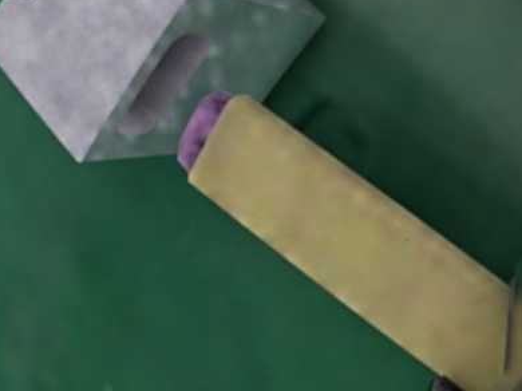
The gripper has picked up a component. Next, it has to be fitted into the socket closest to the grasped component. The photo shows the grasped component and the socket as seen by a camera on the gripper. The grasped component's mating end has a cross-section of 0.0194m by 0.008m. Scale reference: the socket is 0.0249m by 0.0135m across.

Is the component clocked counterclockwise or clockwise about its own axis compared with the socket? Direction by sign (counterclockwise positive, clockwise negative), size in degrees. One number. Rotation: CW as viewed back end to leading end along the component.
0

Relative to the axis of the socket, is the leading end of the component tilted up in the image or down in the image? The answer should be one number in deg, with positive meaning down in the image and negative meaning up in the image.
8

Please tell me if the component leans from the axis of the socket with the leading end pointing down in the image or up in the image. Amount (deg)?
8° down

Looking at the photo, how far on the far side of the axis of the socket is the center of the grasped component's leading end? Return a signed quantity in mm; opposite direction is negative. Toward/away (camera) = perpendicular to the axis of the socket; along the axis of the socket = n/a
-1.8

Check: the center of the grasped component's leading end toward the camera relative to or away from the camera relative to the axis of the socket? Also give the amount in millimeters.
1.8 mm toward

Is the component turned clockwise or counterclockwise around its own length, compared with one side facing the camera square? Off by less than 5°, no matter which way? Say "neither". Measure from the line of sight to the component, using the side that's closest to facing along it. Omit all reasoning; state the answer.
counterclockwise
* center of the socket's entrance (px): (164, 85)
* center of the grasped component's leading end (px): (195, 121)
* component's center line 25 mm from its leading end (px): (294, 196)
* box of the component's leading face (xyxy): [172, 86, 219, 156]
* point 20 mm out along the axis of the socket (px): (227, 152)
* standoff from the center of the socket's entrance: 11.5 mm
